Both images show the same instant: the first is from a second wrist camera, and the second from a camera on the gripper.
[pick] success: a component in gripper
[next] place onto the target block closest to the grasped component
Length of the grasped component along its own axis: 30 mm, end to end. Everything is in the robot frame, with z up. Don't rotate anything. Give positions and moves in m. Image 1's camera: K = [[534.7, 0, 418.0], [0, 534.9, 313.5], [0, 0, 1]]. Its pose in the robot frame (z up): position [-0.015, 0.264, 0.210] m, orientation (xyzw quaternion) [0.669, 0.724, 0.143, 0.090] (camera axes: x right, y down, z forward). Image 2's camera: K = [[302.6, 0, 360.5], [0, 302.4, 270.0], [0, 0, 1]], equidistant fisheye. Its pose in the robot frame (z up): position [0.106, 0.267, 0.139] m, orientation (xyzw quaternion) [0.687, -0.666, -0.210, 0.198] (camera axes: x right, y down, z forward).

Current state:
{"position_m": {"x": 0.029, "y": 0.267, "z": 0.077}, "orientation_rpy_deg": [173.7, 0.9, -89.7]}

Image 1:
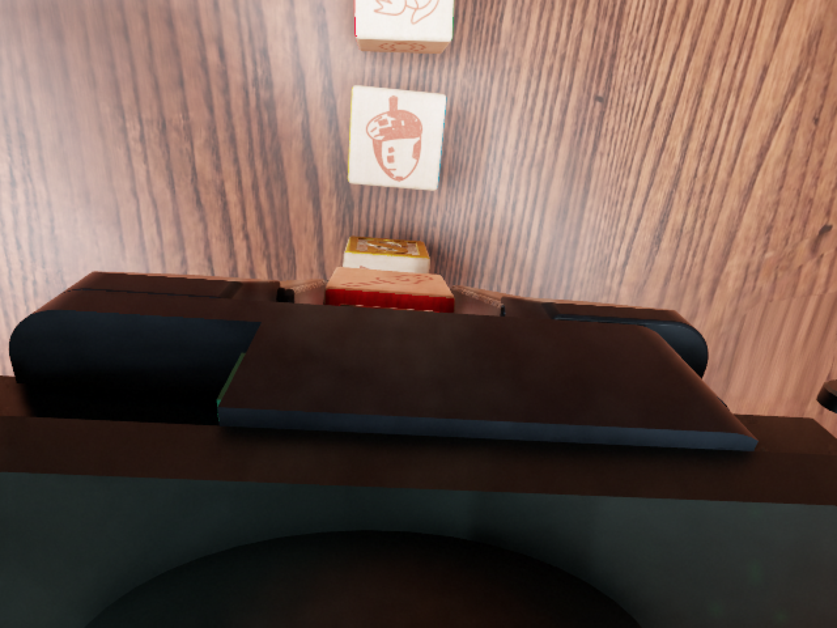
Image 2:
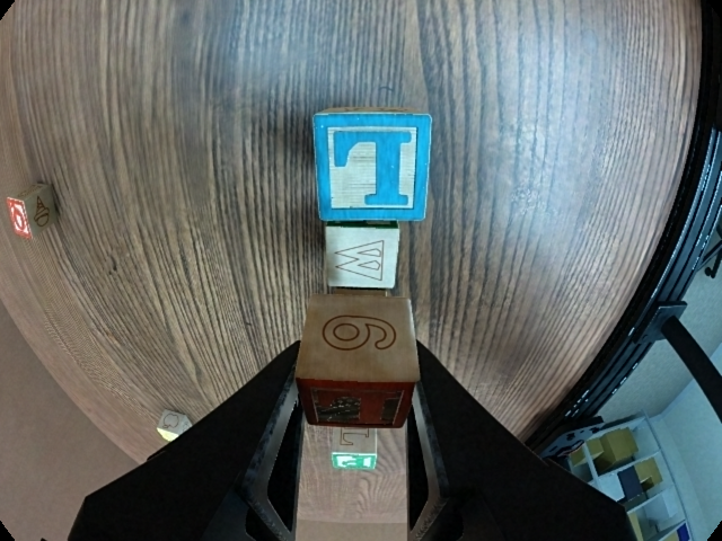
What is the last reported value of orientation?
[173.7, 0.9, -89.7]
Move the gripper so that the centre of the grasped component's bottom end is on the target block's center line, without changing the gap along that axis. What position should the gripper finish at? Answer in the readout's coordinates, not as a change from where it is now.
{"x": 0.033, "y": 0.267, "z": 0.077}
